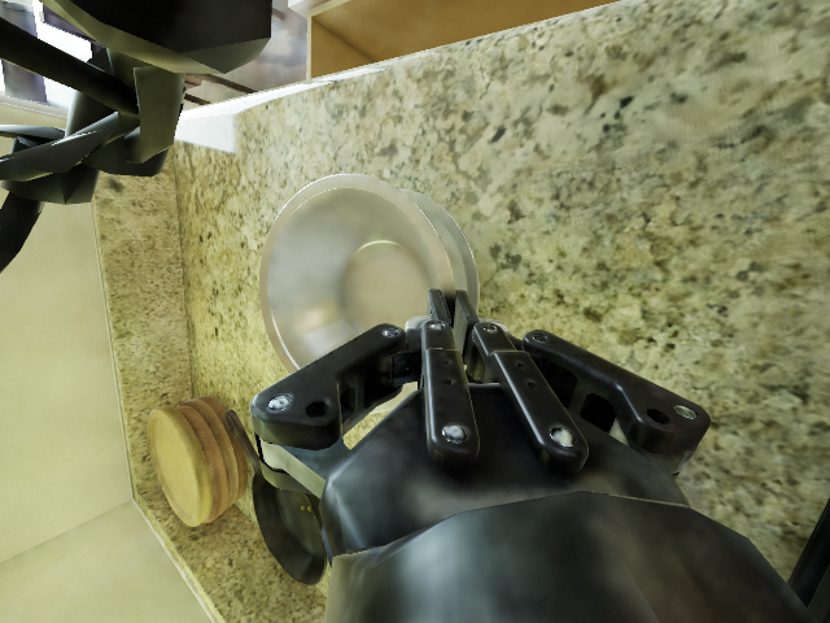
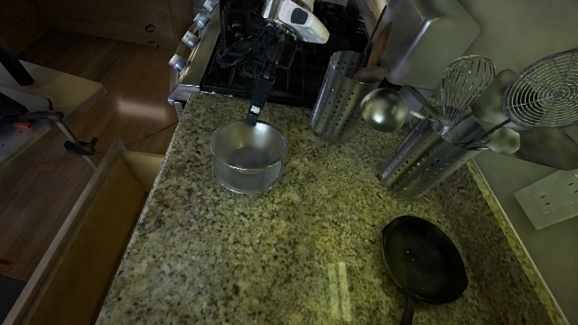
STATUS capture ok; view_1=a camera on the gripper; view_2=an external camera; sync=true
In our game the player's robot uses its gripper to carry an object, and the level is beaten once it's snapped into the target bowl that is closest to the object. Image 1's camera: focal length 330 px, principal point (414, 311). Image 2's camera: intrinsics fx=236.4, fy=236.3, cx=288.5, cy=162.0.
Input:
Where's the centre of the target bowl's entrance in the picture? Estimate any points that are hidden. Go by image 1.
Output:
(389, 289)

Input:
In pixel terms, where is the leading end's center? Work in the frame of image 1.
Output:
(384, 292)

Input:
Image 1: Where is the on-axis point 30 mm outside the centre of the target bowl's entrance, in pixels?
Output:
(360, 294)

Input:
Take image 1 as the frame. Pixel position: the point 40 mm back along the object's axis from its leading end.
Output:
(350, 298)

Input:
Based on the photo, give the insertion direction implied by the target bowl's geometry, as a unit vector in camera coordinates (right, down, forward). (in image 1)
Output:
[0.58, -0.15, 0.80]

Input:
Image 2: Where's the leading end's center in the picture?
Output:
(250, 160)

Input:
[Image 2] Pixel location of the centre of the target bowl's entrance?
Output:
(249, 162)

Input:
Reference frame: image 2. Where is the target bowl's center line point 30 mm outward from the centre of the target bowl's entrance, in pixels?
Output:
(249, 152)

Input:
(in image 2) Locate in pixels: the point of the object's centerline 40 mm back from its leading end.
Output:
(250, 144)

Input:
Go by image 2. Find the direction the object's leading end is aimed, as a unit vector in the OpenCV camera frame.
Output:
[-0.13, 0.71, 0.70]

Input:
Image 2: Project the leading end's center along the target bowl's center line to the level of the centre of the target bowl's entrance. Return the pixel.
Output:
(249, 162)

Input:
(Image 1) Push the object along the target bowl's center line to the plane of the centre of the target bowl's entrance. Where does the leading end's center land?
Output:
(389, 291)

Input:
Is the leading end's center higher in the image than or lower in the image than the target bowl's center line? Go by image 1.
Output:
Lower

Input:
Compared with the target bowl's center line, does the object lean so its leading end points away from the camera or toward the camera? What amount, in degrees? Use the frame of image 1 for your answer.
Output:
Away, 9.2 degrees

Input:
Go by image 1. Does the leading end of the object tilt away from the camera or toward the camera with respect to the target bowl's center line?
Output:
Away
